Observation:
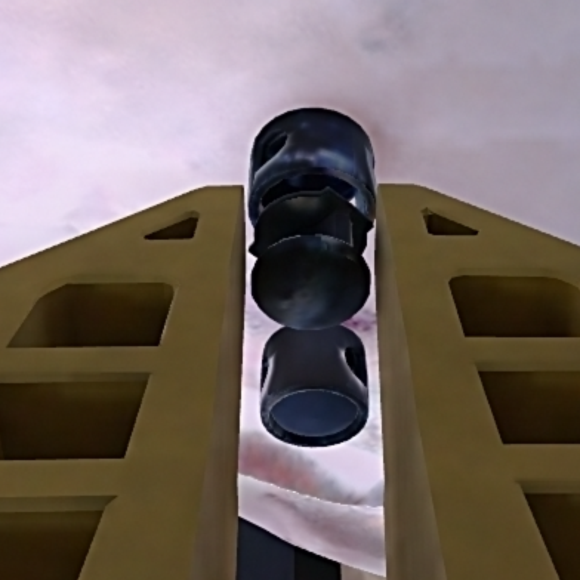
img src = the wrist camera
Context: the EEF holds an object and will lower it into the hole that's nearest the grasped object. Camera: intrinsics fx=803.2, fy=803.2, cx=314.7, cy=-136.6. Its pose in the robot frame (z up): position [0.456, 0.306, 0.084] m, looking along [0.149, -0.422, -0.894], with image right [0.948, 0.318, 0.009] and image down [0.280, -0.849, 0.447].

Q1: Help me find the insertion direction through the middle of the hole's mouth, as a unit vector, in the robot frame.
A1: [0.00, 0.00, -1.00]

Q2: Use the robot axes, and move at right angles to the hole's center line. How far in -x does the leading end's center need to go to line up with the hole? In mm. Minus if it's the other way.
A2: -1

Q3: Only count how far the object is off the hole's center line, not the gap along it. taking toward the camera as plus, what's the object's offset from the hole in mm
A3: +3 mm

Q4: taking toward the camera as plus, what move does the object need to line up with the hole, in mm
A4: -3 mm

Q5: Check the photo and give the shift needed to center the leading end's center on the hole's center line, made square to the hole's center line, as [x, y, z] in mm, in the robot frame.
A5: [1.2, -2.8, 0.0]

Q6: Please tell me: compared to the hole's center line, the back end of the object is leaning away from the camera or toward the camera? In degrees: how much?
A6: 3.5° toward

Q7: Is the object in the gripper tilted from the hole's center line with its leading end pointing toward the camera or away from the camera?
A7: Away

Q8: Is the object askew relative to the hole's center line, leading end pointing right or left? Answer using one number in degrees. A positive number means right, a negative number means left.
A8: -0.1

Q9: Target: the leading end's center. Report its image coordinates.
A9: x=310, y=232

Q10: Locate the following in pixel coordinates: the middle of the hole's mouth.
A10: x=312, y=213

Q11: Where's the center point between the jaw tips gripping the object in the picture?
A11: x=310, y=213

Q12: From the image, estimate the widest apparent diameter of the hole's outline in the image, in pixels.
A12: 108

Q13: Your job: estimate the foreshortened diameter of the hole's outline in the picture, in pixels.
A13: 75

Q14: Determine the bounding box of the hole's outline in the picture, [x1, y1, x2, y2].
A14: [258, 175, 366, 250]

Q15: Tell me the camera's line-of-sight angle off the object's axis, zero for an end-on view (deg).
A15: 47.7

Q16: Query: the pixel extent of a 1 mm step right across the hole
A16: 8.1

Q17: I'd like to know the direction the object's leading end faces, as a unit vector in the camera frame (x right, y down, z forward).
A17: [-0.01, -0.39, 0.92]

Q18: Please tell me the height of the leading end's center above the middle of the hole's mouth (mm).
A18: 5

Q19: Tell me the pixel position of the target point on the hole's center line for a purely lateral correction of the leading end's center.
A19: x=312, y=250

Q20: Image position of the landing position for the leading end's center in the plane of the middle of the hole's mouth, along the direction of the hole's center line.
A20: x=310, y=196

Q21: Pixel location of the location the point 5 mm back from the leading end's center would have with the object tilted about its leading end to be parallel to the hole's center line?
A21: x=310, y=271

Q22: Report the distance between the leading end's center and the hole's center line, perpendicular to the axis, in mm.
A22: 3
